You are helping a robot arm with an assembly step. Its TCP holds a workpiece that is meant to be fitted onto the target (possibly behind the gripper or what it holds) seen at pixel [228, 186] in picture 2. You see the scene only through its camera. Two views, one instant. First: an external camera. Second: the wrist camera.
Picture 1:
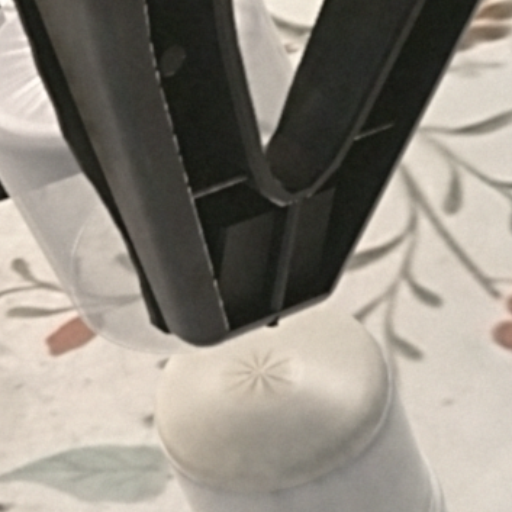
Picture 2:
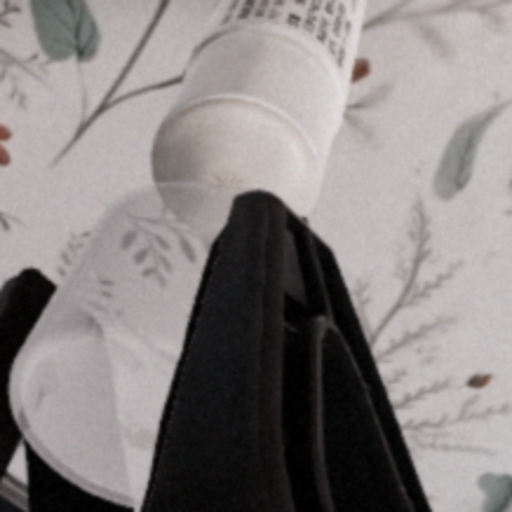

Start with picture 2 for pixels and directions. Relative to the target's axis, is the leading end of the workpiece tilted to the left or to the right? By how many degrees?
Right, 2°
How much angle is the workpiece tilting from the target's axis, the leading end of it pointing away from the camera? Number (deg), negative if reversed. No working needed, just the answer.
3
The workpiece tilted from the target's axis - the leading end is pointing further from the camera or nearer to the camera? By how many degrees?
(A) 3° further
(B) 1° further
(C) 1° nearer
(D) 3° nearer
A
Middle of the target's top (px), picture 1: (260, 372)
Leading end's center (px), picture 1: (203, 238)
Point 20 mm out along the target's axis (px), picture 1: (202, 233)
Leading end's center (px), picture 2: (195, 277)
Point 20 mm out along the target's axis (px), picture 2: (191, 283)
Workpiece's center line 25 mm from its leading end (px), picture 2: (129, 428)
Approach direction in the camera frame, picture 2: [0.23, -0.43, 0.87]
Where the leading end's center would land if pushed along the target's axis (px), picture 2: (230, 185)
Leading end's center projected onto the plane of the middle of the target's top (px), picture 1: (258, 371)
